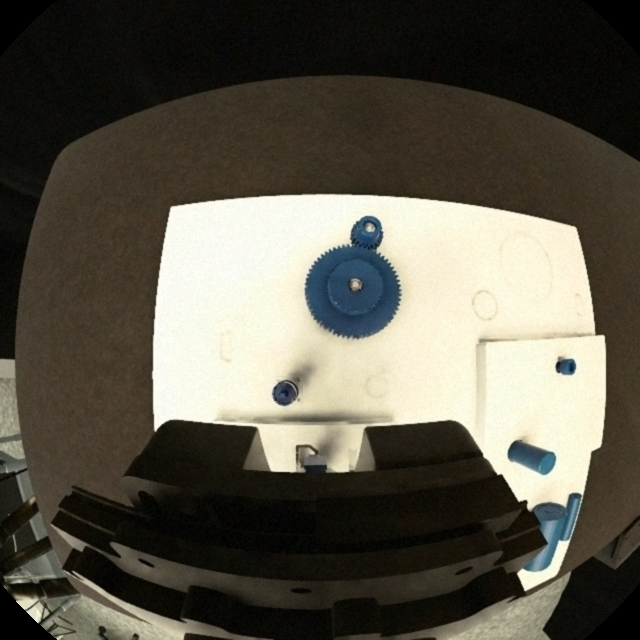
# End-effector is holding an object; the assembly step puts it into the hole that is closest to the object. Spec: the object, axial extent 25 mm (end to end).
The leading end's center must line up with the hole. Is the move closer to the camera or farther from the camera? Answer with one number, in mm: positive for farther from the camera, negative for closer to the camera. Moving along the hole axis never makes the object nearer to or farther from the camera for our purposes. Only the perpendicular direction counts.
-1.3
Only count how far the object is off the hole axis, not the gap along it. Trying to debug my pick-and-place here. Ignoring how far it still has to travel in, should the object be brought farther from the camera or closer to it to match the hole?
Closer
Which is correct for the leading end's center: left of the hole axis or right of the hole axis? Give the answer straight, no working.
Right
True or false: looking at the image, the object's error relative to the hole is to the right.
True
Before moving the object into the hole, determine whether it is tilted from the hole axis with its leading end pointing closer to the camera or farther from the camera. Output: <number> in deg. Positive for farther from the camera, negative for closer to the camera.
2
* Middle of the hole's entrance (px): (307, 461)
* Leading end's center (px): (316, 467)
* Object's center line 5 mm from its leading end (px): (316, 470)
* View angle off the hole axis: 20 degrees
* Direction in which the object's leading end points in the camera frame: [-0.01, 0.17, 0.99]
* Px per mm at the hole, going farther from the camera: 1.4
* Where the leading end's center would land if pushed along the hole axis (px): (316, 463)
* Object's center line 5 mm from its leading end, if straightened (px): (316, 470)
